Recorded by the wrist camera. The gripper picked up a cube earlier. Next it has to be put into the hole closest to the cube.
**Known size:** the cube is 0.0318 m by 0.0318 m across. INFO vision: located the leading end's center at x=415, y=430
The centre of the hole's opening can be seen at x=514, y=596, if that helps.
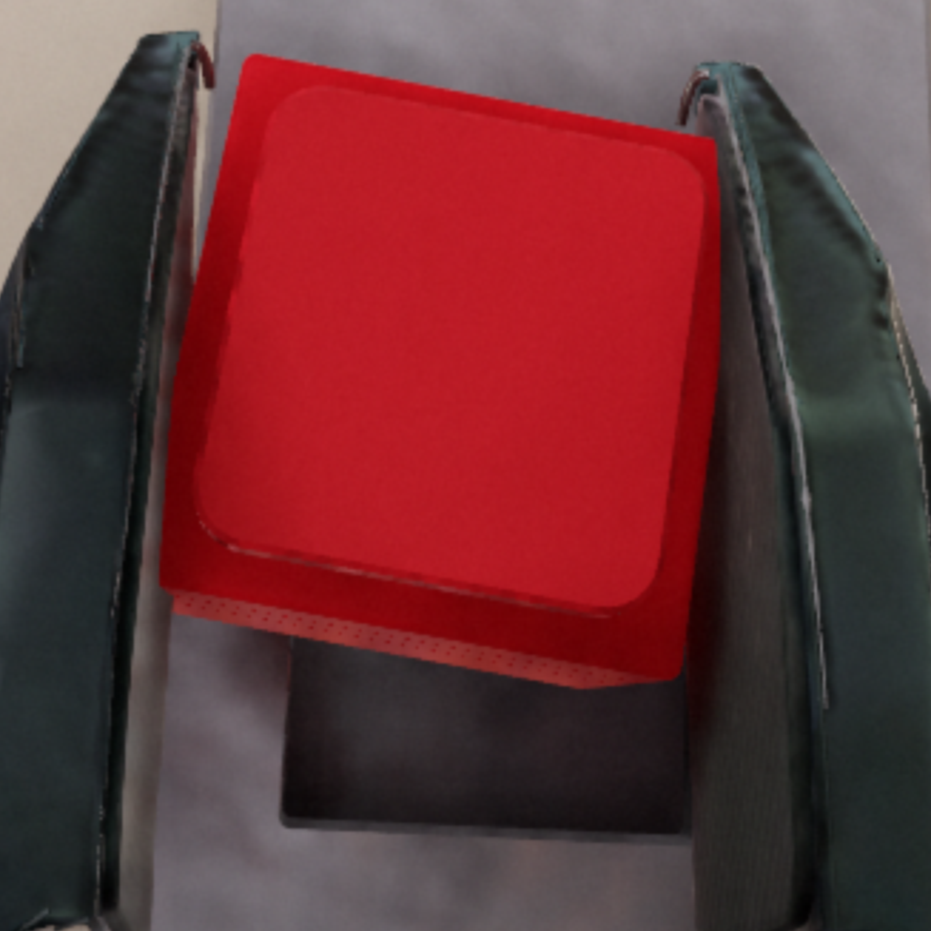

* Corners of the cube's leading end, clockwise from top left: x=251, y=187, x=650, y=261, x=591, y=690, x=162, y=611
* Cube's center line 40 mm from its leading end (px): x=455, y=346

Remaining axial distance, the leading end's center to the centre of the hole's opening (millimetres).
Can't tell exactly from nearly end-on: about 2 to 20 mm. A look from the side would help.
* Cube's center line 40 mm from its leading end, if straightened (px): x=447, y=341
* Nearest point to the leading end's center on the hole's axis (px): x=520, y=592
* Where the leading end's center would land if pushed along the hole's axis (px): x=412, y=439

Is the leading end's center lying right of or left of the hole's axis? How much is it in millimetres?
Left, 7.8 mm

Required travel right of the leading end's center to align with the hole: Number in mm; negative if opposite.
+7.8

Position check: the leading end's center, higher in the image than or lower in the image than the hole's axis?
Higher

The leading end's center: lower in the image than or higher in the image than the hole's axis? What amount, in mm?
Higher, 11.6 mm

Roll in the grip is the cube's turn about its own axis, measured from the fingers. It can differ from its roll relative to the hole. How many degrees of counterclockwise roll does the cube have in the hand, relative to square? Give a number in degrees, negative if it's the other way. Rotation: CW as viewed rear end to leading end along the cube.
-8

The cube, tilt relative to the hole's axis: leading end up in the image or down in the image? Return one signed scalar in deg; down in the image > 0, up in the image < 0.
0

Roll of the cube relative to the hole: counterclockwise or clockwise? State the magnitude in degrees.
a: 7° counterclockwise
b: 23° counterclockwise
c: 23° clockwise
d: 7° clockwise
d

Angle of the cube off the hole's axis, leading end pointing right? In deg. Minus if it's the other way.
-1

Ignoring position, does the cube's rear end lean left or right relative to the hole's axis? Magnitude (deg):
Right, 1°
